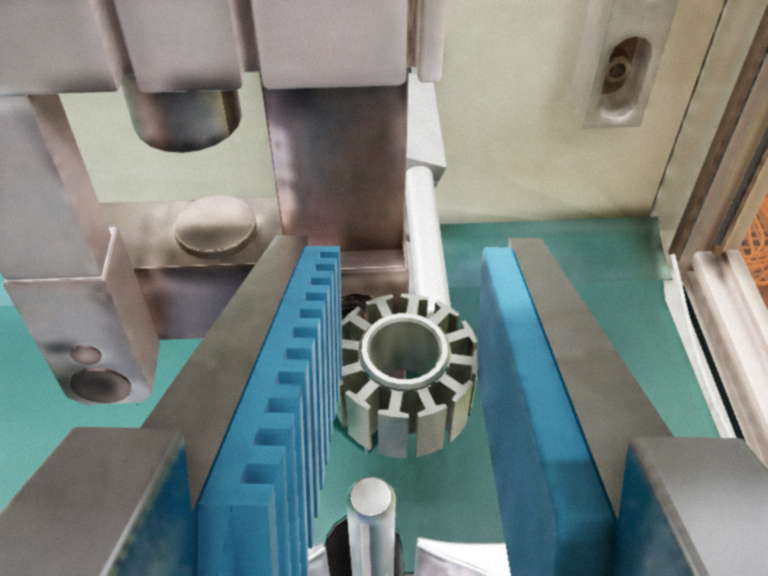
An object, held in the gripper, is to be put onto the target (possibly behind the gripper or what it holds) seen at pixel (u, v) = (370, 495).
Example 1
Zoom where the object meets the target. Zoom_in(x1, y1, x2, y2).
zoom_in(250, 276, 550, 576)
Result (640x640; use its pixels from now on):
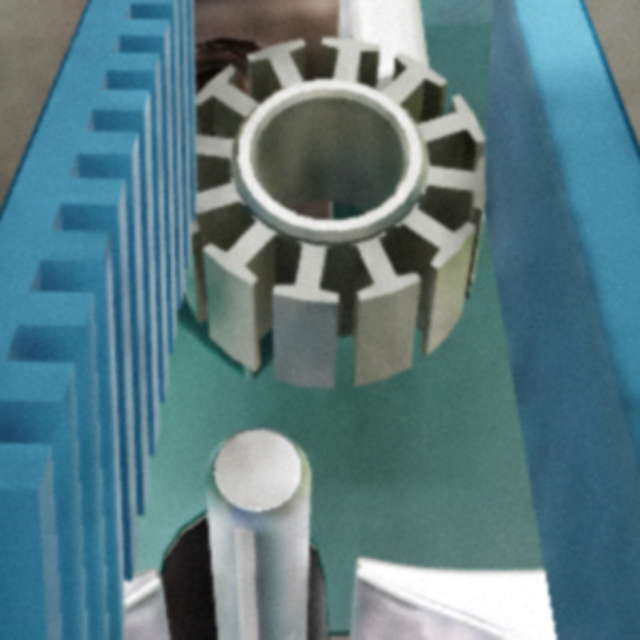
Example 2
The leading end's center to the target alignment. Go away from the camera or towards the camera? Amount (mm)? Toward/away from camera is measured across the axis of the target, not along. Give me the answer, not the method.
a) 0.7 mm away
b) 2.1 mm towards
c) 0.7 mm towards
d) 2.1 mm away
b
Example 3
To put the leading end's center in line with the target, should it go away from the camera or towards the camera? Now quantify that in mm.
towards, 2.1 mm
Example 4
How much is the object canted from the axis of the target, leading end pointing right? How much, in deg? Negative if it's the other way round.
0
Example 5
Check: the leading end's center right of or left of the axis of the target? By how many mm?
right, 4.4 mm
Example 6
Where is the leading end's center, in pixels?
x=326, y=261
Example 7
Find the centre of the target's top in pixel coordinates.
x=257, y=468
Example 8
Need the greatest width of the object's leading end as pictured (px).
293 px
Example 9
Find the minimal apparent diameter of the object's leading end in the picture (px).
252 px
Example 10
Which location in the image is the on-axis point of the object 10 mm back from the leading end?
x=329, y=167
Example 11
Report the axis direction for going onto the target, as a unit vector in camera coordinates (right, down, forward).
[0.00, 0.65, 0.76]
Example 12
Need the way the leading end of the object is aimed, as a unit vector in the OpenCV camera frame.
[0.00, 0.63, 0.78]
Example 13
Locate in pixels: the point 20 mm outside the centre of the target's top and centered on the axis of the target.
x=253, y=319
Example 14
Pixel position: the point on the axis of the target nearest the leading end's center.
x=252, y=291
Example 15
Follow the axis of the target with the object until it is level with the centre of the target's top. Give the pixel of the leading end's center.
x=320, y=441
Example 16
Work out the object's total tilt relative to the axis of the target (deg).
1°
